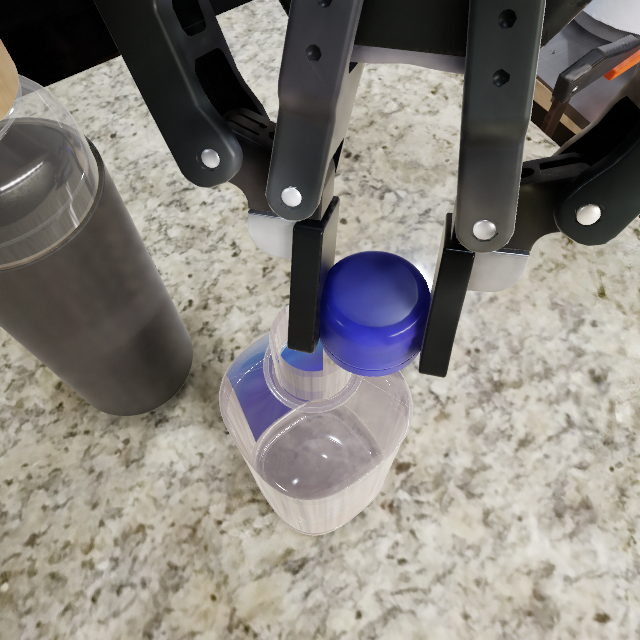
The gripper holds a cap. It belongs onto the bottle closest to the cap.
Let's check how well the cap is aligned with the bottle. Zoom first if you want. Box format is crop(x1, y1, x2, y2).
crop(260, 200, 590, 530)
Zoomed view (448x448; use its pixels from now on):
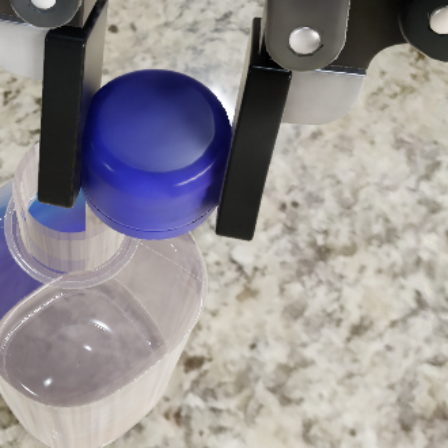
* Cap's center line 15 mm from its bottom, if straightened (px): (157, 141)
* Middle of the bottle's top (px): (71, 185)

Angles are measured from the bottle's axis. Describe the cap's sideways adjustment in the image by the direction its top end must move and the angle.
Right, 2°
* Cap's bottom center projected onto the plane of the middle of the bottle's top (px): (149, 184)

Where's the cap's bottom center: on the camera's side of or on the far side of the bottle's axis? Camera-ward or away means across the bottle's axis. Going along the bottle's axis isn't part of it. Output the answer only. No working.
Far side

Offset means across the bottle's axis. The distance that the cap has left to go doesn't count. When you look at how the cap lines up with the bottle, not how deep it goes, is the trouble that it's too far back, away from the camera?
Yes

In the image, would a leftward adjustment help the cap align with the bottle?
Yes
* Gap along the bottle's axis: 4.2 mm

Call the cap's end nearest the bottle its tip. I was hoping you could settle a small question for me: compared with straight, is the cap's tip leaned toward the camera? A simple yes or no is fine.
Yes

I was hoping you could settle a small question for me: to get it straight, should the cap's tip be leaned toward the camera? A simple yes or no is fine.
No
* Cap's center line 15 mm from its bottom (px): (154, 136)
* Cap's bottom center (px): (151, 175)
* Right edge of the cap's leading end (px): (223, 178)
